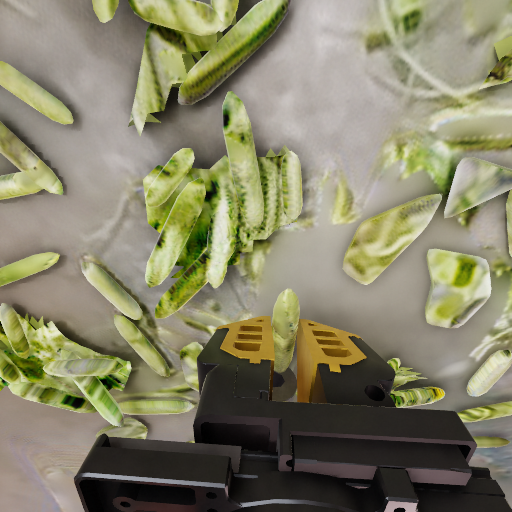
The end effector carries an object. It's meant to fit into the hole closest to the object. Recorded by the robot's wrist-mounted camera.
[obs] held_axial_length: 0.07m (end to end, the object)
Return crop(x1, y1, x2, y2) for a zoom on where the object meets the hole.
crop(220, 300, 320, 400)
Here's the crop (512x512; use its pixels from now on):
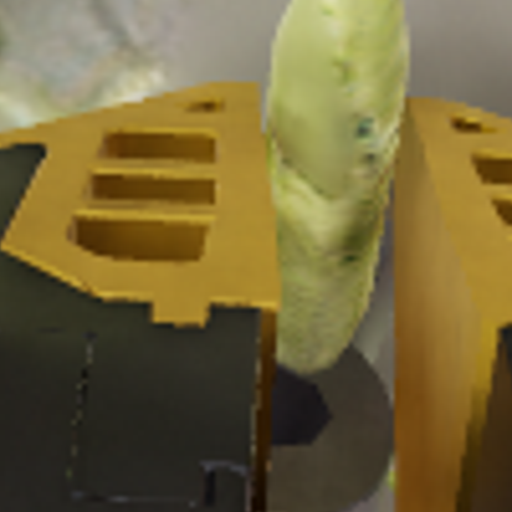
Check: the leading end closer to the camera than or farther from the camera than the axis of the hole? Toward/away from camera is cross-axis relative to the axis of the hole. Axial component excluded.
farther
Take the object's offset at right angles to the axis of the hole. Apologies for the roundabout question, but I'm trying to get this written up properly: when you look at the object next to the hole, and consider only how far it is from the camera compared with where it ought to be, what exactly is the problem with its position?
It's too far from the camera
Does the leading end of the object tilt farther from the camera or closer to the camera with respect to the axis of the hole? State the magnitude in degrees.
farther, 11°
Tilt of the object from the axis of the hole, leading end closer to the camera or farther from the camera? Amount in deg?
farther, 11°
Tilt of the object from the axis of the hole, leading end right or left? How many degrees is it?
right, 4°
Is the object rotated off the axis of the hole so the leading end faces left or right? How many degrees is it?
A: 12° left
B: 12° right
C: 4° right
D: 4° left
C
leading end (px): (300, 366)
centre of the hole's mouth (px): (270, 404)
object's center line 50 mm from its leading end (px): (336, 88)
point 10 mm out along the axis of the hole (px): (284, 345)
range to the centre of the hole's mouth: 19.4 cm
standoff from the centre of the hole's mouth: 1.3 mm
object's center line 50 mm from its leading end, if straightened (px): (379, 37)
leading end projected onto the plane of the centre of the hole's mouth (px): (299, 374)
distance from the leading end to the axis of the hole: 6.3 mm
